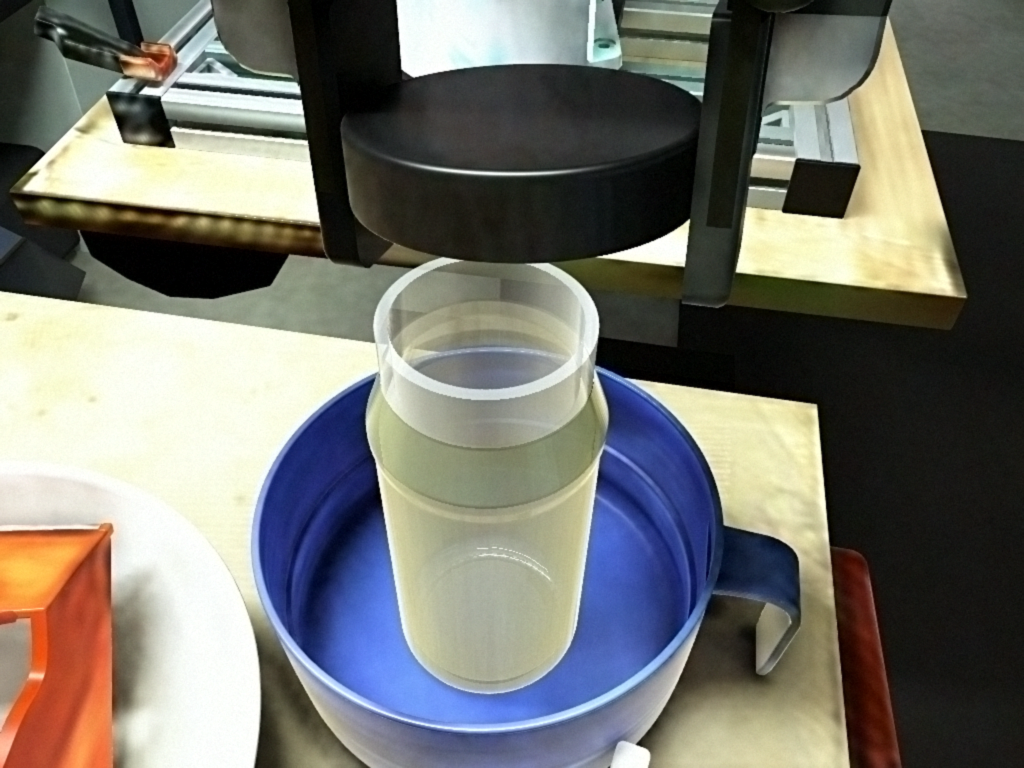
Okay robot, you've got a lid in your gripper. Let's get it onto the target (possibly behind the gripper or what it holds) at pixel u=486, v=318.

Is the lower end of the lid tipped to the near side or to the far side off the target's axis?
near side
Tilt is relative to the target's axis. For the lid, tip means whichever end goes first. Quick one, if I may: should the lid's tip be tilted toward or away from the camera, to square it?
Away
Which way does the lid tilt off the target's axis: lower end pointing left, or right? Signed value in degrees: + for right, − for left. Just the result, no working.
2
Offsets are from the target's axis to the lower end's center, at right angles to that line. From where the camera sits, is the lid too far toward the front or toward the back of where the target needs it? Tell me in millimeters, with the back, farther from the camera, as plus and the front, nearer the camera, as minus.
-9.6 mm
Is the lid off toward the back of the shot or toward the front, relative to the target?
Toward the front
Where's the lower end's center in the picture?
(525, 187)
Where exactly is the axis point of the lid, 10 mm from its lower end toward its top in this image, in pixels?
(524, 117)
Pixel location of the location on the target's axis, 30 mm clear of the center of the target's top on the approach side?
(485, 171)
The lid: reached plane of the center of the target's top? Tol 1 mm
no
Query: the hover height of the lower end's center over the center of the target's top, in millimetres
33.2 mm
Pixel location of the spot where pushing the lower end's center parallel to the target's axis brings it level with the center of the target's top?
(520, 356)
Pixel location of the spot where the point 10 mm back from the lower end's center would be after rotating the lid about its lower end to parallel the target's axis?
(527, 123)
